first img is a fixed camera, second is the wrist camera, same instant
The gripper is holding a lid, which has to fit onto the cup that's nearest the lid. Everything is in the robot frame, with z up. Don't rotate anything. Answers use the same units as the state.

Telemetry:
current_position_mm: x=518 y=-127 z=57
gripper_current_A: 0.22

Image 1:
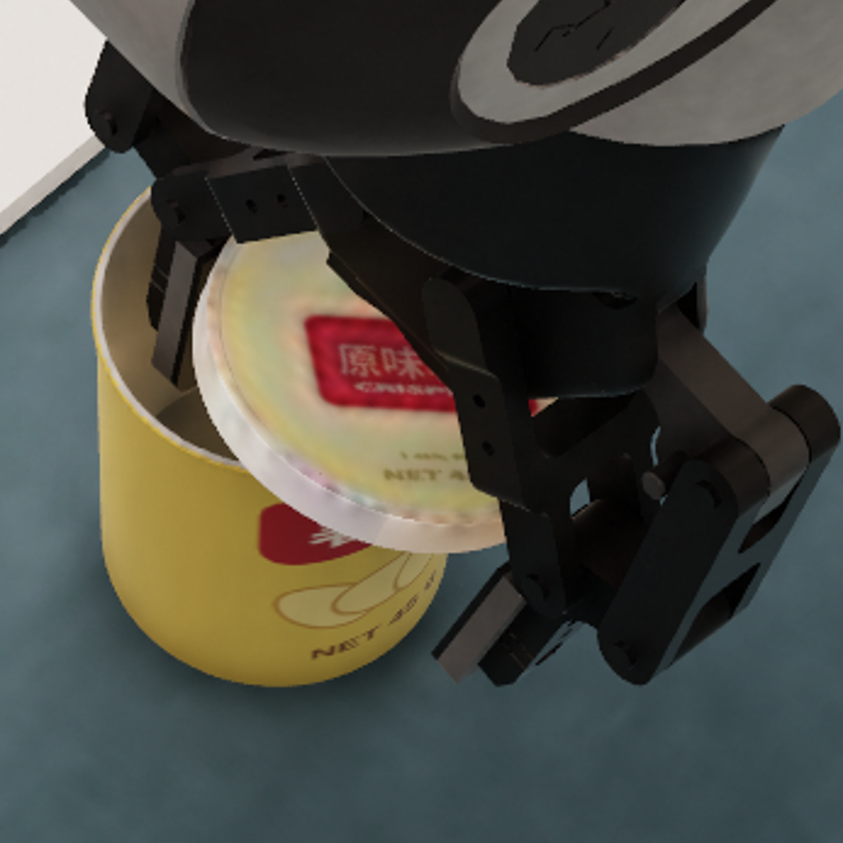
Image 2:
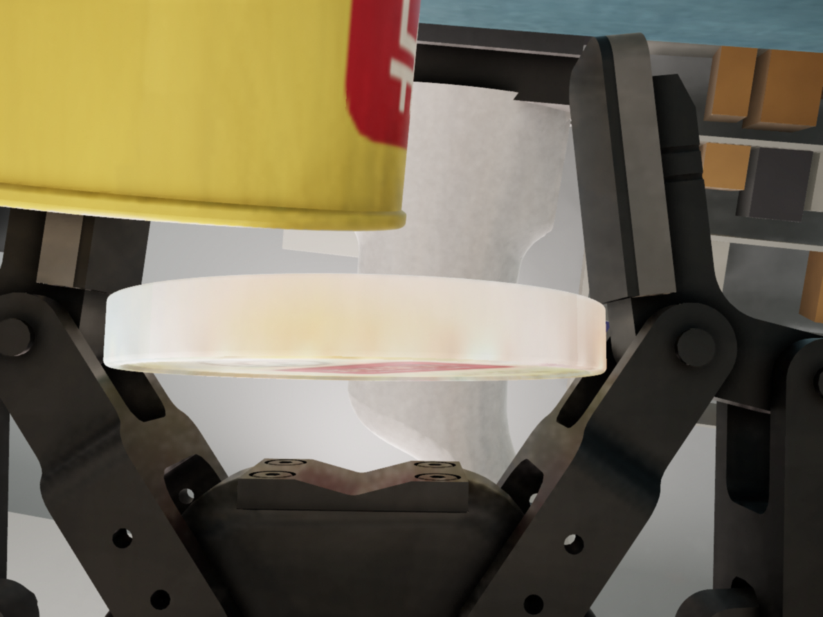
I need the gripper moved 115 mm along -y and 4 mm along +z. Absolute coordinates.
x=518 y=-242 z=61
